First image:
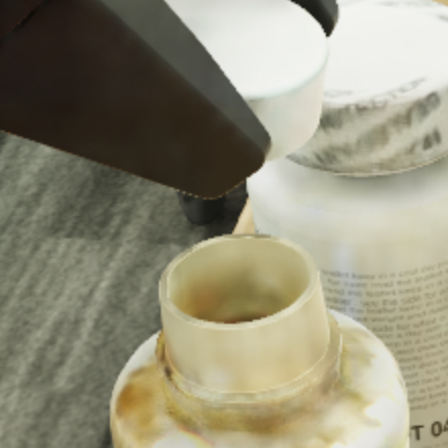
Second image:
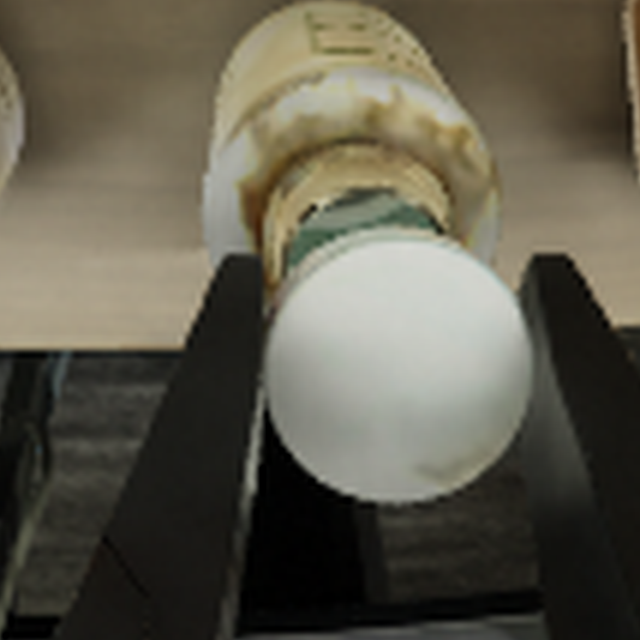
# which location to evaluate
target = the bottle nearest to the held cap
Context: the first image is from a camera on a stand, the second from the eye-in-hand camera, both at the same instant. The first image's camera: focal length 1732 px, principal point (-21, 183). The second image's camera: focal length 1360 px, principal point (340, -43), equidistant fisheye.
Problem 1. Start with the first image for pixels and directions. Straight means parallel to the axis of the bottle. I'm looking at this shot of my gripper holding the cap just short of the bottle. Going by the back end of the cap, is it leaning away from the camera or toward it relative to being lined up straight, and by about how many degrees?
Toward the camera, 5.3°
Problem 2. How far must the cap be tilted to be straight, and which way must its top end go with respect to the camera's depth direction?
5.3 degrees, top end away from the camera
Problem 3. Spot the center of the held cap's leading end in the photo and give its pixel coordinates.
(211, 104)
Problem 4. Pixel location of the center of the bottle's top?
(237, 278)
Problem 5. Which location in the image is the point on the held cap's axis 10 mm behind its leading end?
(221, 38)
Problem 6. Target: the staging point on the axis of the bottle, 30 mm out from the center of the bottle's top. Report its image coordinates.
(210, 89)
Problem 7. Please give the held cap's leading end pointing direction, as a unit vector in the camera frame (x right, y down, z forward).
[-0.04, 0.79, 0.62]
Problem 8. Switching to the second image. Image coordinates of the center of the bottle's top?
(366, 269)
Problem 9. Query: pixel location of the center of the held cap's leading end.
(389, 357)
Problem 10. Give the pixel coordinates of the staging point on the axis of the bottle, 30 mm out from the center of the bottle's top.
(388, 365)
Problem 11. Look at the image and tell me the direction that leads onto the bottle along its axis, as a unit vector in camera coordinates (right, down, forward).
[-0.06, -0.11, 0.99]
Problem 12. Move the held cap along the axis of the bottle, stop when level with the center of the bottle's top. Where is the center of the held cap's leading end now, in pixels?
(368, 269)
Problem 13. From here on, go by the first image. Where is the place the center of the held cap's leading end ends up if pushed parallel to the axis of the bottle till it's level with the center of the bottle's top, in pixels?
(237, 279)
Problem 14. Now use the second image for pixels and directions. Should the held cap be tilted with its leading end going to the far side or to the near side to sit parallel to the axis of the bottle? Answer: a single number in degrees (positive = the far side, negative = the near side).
-14.3
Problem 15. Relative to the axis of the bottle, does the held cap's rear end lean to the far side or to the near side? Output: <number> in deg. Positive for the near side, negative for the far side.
14.3
